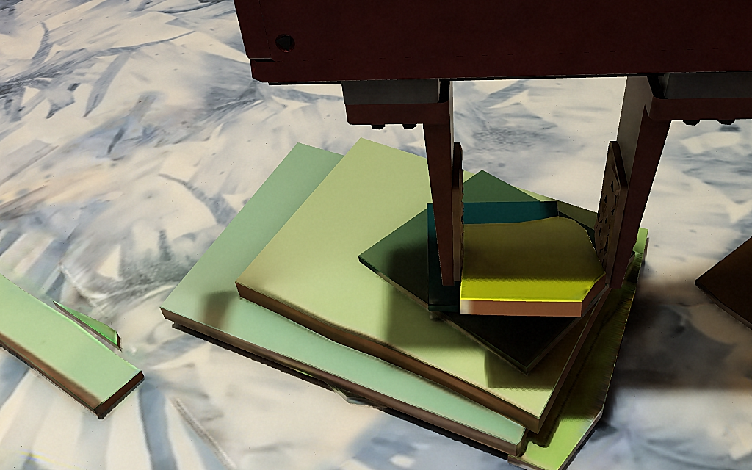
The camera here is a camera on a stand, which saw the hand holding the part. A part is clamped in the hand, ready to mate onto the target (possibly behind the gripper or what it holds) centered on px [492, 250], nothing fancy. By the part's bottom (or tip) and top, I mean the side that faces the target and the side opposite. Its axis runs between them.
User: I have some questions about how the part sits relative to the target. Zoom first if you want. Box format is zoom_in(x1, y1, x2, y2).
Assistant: zoom_in(322, 40, 752, 470)
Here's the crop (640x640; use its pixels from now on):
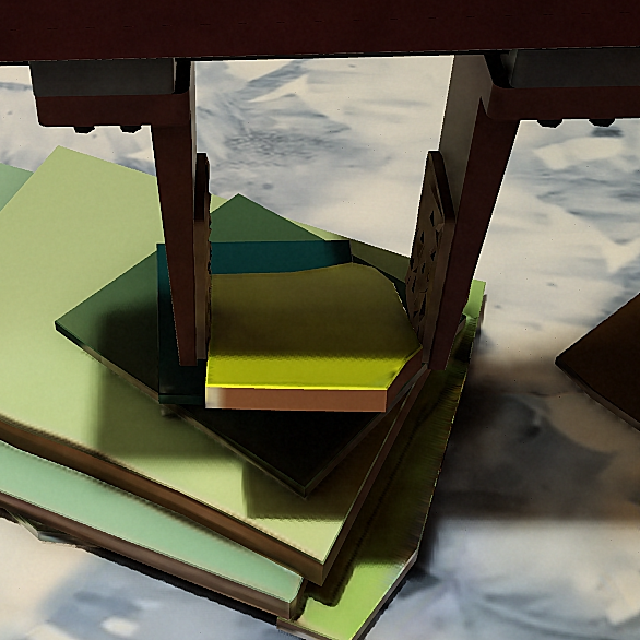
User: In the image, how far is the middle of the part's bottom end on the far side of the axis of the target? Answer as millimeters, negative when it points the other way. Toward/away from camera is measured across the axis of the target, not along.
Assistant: -22.8
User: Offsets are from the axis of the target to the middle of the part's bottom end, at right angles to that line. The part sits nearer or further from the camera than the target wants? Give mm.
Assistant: Nearer, 22.8 mm.
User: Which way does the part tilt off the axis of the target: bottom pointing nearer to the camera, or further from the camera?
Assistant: nearer
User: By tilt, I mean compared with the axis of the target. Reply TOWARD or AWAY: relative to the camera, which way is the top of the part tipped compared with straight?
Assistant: AWAY
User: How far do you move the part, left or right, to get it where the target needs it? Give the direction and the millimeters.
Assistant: 12.3 mm left
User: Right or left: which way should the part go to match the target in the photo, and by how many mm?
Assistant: Left, 12.3 mm
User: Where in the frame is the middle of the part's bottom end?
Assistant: [307, 336]
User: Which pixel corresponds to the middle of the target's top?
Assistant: [254, 313]
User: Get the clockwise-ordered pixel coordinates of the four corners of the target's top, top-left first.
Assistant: [156, 241], [352, 238], [373, 399], [145, 398]
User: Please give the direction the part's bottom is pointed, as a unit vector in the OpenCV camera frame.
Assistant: [0.05, 0.93, 0.36]
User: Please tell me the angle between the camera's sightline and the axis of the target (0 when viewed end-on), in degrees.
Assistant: 45 deg
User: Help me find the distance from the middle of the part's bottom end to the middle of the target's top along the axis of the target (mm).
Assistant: 16.0 mm
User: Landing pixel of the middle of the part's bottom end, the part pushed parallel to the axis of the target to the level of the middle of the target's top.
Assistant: [305, 385]
